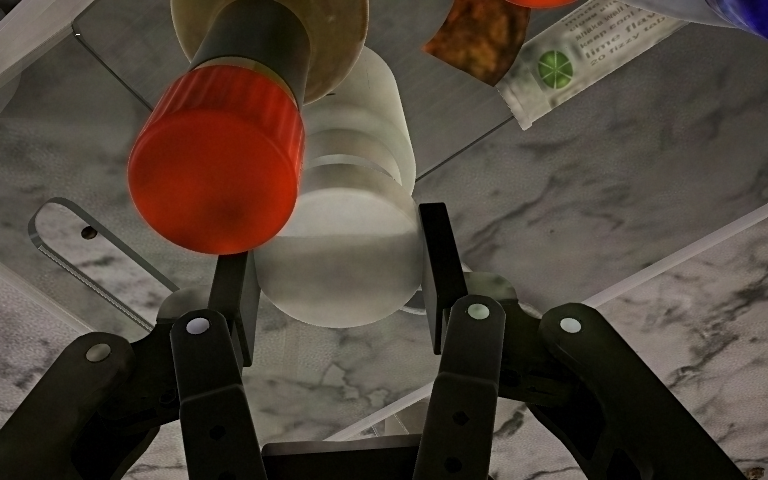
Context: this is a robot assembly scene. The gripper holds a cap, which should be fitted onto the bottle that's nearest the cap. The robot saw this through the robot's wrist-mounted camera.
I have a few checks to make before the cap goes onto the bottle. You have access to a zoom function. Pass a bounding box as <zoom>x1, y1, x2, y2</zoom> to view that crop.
<zoom>170, 60, 450, 340</zoom>
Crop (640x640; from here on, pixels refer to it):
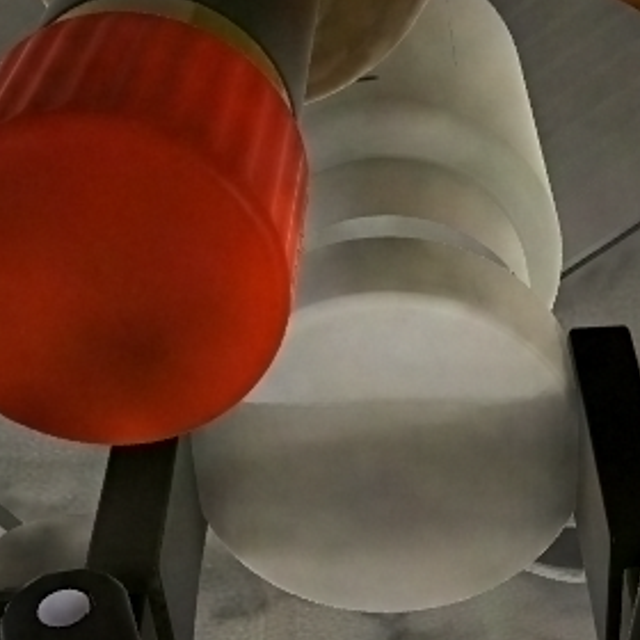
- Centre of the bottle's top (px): [388, 350]
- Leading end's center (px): [389, 402]
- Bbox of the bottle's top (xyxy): [235, 216, 538, 471]
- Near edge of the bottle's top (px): [387, 214]
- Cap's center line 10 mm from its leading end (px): [390, 449]
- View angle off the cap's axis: 34°
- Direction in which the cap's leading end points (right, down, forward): [-0.07, -0.57, 0.82]
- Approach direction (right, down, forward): [-0.07, -0.57, 0.82]
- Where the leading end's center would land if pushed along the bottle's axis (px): [388, 330]
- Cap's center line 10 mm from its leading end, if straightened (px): [389, 449]

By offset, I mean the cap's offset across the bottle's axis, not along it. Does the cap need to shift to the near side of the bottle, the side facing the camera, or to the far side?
far

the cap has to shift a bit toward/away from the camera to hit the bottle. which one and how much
away, 3 mm
